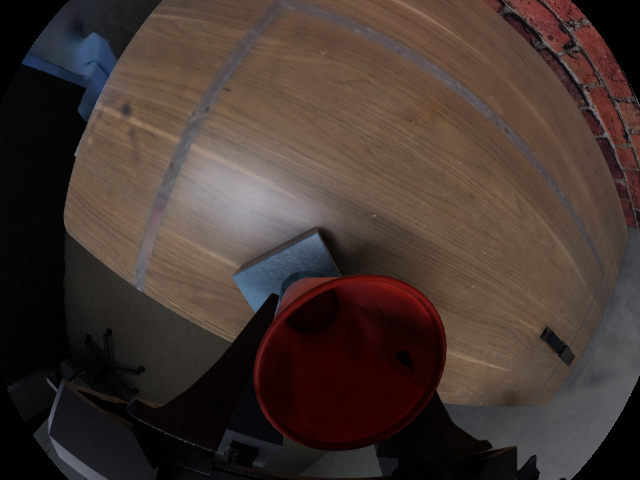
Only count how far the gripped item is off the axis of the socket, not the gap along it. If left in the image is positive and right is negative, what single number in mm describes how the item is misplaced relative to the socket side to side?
-2.9 mm

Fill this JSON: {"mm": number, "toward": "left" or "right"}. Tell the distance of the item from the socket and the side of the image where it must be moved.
{"mm": 2.9, "toward": "left"}

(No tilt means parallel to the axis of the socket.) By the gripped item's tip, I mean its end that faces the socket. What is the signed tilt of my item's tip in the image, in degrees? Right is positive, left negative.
-7°

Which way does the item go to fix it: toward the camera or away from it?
Away from the camera, 7.6 mm.

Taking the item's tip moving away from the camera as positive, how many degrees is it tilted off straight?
15°

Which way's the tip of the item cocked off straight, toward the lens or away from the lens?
Away
